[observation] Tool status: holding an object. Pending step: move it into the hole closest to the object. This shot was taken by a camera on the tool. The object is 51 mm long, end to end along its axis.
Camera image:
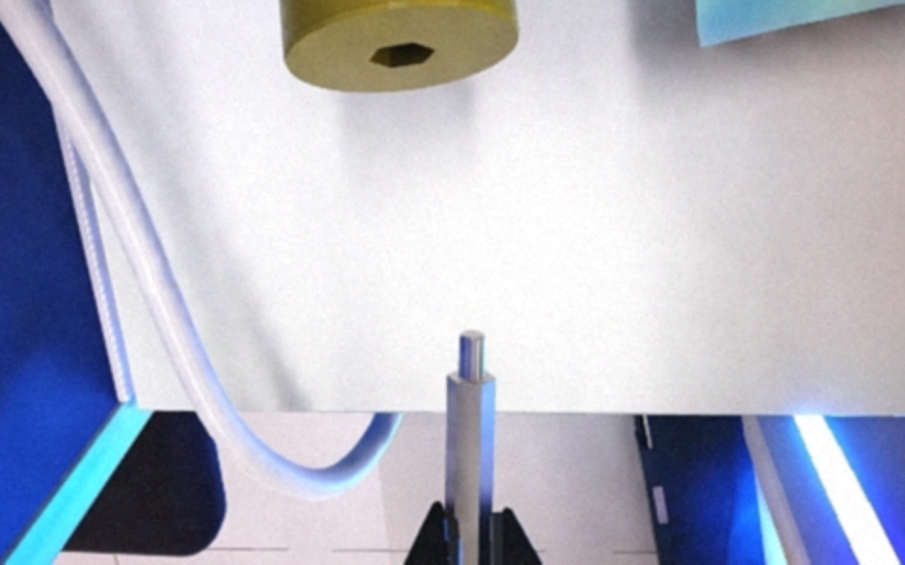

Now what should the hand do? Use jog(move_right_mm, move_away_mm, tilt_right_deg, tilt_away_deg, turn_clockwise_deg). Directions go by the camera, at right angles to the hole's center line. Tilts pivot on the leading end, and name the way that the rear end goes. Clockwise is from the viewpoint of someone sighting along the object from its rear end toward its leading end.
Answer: jog(-4.5, 0.8, 7, -16, 0)
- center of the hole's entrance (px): (402, 55)
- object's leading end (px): (472, 333)
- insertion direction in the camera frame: [-0.10, -0.98, 0.18]
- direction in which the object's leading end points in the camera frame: [0.01, -0.99, -0.11]
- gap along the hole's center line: 34.3 mm
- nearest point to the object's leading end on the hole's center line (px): (432, 336)
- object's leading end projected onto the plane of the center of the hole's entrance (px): (438, 48)
